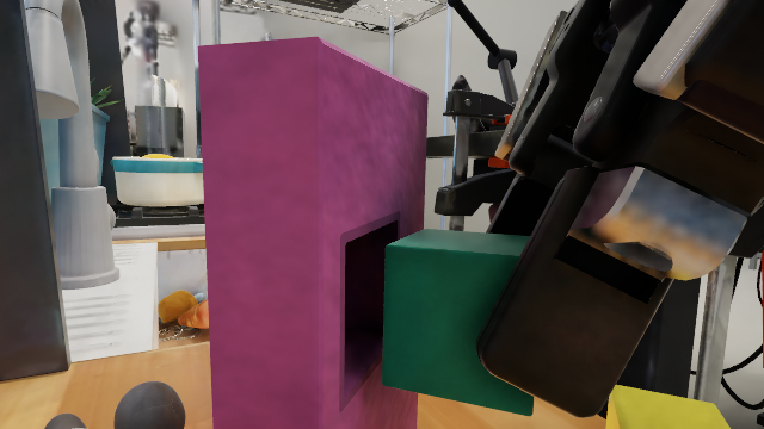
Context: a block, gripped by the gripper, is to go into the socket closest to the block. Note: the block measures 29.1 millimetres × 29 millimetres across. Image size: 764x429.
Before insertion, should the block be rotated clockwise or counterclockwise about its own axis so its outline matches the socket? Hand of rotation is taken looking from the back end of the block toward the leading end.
Counterclockwise
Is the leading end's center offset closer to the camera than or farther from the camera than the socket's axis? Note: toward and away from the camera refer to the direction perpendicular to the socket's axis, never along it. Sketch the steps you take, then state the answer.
Leading end at (404, 297), socket at (374, 298)
Gap along the axis ≈ 4.8 mm
Pushed straight in, it lands at (385, 295)
Its miss has a component of 10.5 px farther from the camera
Scale that way ≈ 1.44 px/mm
Offset = 10.5 / 1.44 = 7.3 mm
Final answer: Farther
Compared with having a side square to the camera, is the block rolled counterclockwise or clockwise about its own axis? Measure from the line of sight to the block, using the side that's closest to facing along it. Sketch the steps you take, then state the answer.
Across its leading end, its midline runs from (403, 358) to (406, 235)
Square to the camera, that would run from (397, 363) to (412, 235)
So it's rolled about 17° counterclockwise
Final answer: Counterclockwise
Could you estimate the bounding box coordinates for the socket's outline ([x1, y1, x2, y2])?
[344, 219, 397, 398]
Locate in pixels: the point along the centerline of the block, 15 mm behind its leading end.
(470, 306)
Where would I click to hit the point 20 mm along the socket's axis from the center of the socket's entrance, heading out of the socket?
(466, 311)
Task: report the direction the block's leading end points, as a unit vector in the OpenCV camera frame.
[-0.93, -0.06, 0.35]
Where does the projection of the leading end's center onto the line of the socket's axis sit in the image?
(395, 301)
